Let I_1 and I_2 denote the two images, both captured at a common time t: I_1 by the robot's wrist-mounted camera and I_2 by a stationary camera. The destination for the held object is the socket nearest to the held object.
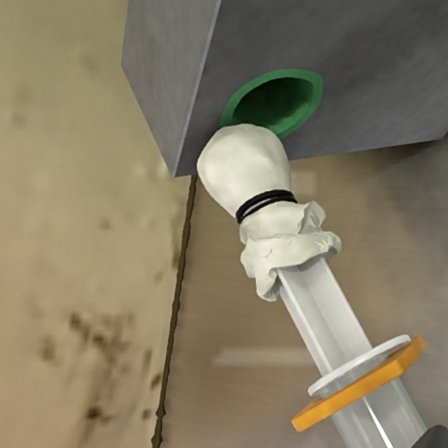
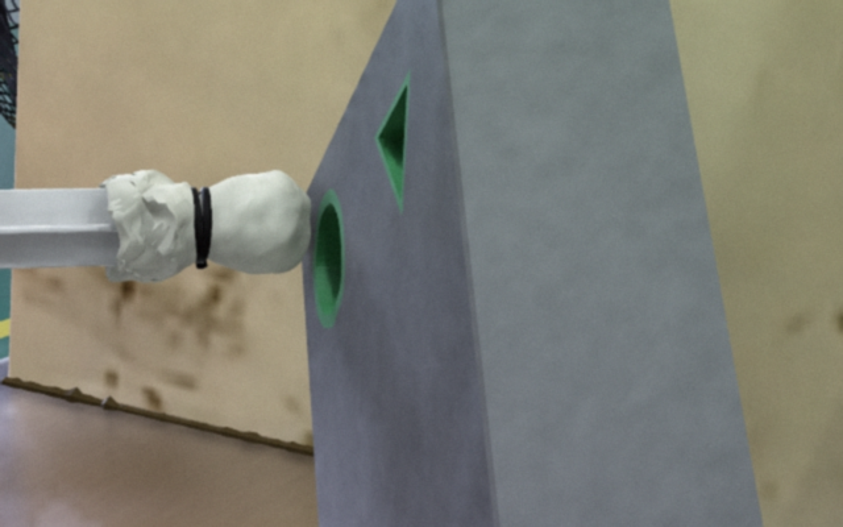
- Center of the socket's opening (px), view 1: (274, 108)
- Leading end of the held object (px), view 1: (229, 137)
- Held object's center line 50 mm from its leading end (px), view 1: (331, 329)
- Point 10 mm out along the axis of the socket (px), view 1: (292, 143)
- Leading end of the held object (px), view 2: (309, 223)
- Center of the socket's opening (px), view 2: (328, 260)
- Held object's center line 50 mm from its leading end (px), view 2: (28, 230)
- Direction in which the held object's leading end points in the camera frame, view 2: [0.96, -0.03, 0.28]
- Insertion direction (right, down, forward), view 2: [0.96, 0.02, 0.28]
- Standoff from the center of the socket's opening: 1.6 mm
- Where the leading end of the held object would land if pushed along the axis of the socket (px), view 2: (317, 224)
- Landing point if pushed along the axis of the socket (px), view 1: (227, 131)

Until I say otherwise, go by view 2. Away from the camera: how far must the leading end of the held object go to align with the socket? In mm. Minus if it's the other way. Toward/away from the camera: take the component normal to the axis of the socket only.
-9.8

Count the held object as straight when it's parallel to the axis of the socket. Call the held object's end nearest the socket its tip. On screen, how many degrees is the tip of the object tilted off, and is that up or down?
3°, up

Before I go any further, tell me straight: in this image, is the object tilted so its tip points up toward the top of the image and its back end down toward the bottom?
Yes

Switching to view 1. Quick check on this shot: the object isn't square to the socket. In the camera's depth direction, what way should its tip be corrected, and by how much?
Away from the camera, 3°
